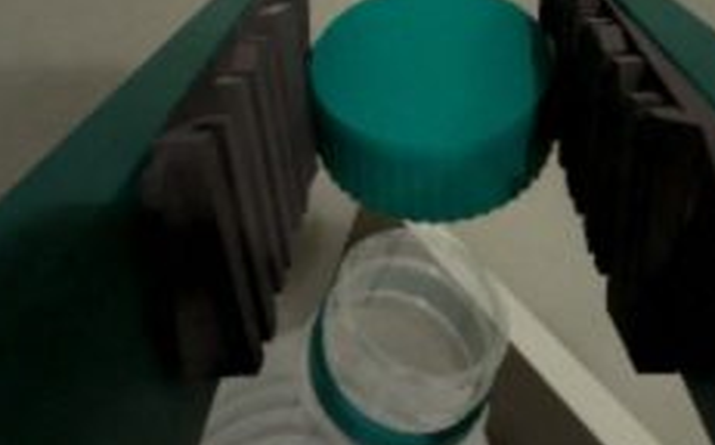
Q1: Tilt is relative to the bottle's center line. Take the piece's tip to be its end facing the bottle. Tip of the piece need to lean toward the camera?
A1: Yes

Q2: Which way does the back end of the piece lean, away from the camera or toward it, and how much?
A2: Toward the camera, 20 degrees.

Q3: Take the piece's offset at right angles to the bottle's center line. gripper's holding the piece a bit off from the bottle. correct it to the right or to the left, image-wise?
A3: to the right

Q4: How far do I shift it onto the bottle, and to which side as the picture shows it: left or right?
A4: 8.4 mm to the right

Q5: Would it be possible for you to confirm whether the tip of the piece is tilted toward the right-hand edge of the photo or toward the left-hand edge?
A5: It is tilted toward the right-hand edge.
